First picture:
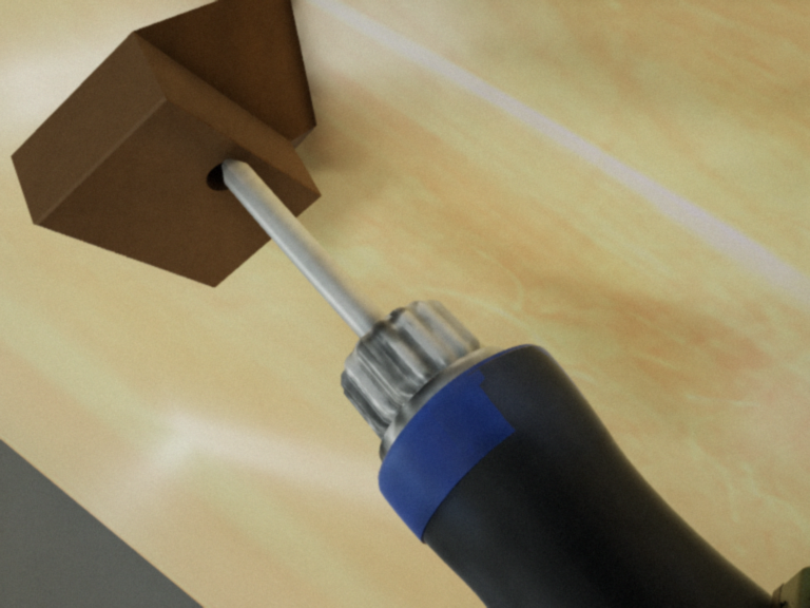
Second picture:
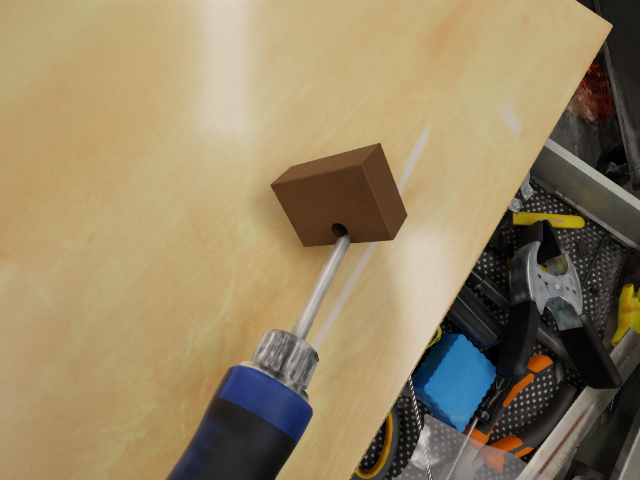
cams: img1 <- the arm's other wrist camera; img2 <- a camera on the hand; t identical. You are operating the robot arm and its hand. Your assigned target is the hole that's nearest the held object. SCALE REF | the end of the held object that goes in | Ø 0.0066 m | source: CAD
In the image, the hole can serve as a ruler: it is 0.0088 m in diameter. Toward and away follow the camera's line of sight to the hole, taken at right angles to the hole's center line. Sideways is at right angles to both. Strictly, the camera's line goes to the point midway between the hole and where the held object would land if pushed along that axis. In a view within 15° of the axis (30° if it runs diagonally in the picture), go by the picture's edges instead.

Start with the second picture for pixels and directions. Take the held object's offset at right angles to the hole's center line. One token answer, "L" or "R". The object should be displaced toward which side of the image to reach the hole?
L
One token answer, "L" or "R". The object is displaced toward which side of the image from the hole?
R
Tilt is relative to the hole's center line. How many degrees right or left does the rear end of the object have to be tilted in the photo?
6.5° left.
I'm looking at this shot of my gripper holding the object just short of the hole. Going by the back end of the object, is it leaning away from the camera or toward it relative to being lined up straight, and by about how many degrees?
Away from the camera, 7.2°
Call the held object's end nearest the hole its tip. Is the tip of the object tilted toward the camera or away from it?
toward
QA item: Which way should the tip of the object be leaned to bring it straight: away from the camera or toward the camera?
The tip should be leaned 7.2° away from the camera.
